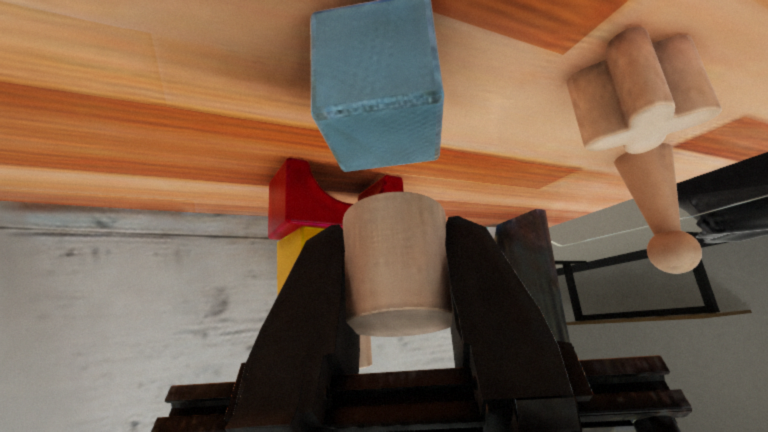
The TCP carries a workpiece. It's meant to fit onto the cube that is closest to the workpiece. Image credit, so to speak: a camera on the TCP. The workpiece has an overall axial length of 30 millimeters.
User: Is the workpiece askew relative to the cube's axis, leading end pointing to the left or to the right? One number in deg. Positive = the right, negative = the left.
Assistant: 1

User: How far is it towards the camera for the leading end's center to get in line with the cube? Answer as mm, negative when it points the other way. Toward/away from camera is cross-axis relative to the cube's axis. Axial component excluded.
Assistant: 18.6

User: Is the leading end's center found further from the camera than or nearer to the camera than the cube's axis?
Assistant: further

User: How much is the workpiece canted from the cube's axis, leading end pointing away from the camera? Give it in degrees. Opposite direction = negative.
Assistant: 12

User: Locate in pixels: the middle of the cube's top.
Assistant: x=384, y=142

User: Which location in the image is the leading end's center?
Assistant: x=393, y=218

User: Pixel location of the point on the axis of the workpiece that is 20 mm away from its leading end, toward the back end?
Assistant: x=398, y=285

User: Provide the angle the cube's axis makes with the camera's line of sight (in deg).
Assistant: 61

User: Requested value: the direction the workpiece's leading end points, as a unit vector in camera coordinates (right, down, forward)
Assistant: [-0.05, -0.87, 0.49]

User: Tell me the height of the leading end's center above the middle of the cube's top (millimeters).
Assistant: 14.2

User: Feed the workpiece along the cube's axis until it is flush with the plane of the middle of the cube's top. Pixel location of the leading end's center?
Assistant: x=389, y=173

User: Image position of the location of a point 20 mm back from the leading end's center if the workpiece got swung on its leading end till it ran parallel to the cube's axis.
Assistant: x=400, y=289
